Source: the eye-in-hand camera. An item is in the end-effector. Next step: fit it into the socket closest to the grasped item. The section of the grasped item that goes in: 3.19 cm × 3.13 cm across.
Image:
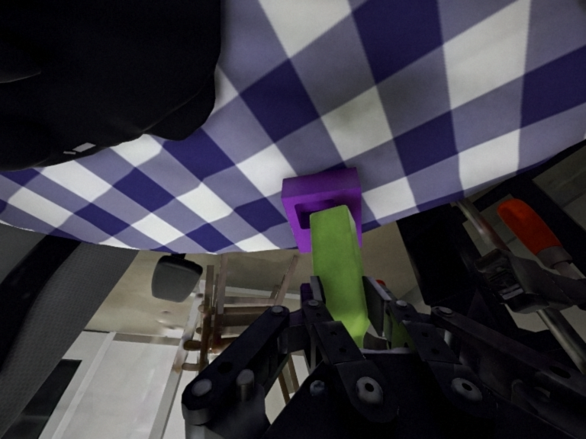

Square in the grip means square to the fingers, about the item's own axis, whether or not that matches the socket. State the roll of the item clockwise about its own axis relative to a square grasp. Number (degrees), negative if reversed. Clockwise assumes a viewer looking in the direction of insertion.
-26

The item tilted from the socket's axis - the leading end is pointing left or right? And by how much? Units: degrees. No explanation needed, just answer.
Left, 1°

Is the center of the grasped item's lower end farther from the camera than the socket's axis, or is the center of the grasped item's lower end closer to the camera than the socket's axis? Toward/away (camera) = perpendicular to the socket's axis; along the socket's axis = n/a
Closer

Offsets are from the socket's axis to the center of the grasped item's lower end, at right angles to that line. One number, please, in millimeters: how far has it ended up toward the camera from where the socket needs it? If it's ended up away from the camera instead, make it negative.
+3.2 mm

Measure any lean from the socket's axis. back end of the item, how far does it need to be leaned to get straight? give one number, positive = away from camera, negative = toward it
-11°

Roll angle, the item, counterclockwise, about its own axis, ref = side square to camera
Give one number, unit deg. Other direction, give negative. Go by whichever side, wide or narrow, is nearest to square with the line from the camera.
14

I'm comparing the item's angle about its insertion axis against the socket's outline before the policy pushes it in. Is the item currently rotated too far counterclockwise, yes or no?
Yes.

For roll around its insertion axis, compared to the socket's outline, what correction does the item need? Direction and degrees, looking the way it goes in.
Clockwise 13°
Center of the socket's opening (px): [316, 215]
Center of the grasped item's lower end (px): [332, 216]
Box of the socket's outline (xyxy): [293, 198, 337, 229]
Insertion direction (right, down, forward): [0.03, -0.74, 0.68]
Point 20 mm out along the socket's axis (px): [317, 232]
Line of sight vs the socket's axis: 46°
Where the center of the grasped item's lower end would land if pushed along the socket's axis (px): [331, 211]
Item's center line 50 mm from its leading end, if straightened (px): [338, 268]
